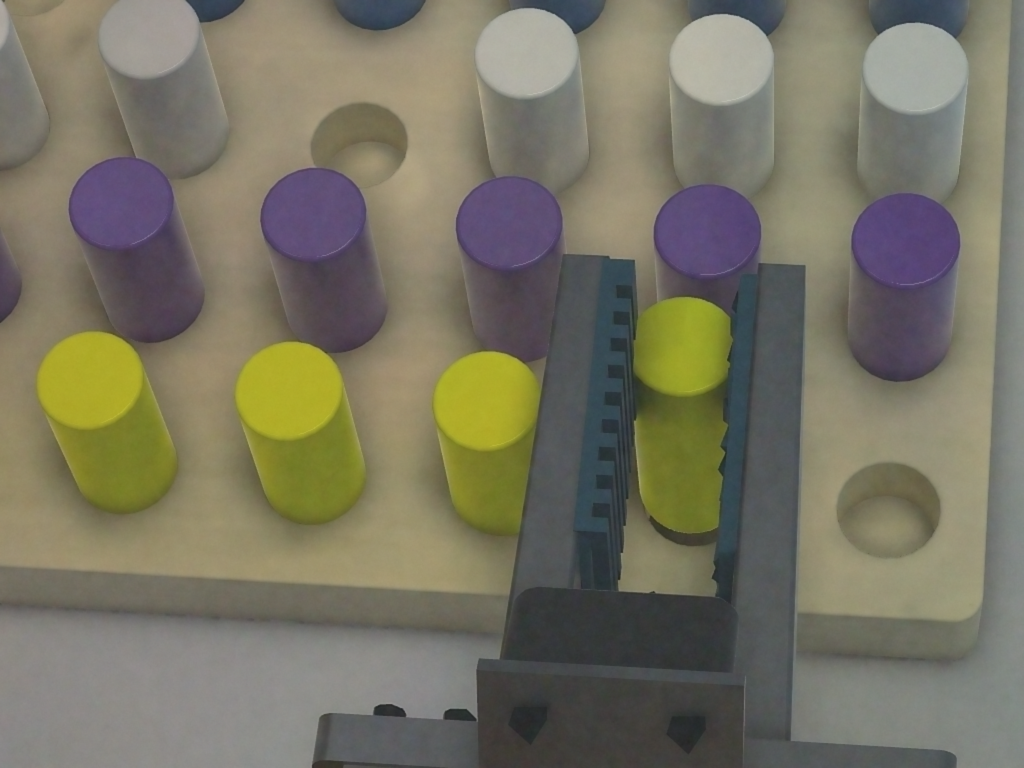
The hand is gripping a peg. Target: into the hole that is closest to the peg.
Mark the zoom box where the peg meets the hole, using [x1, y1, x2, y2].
[530, 230, 900, 600]
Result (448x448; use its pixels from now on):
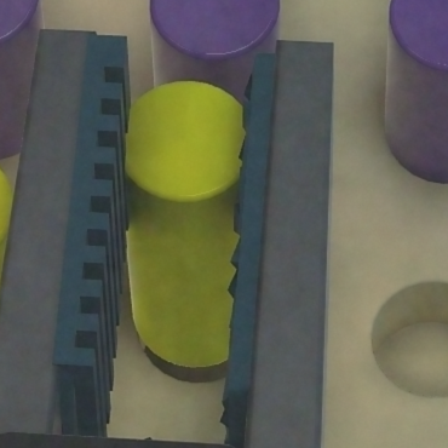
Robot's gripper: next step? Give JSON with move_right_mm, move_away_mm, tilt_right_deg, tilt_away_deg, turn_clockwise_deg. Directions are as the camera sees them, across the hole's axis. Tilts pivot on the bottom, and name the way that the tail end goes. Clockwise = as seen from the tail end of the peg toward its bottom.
{"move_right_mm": 0.2, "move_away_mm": -0.4, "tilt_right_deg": 0, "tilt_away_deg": -3, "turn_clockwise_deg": 0}
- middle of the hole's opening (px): (199, 324)
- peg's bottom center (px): (196, 311)
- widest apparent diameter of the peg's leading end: 128 px
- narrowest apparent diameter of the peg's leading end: 114 px
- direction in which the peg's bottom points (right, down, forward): [0.07, 0.47, 0.88]
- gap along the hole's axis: 2.7 mm
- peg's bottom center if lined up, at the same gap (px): (198, 315)
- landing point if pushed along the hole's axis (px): (197, 321)
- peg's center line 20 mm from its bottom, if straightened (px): (192, 238)
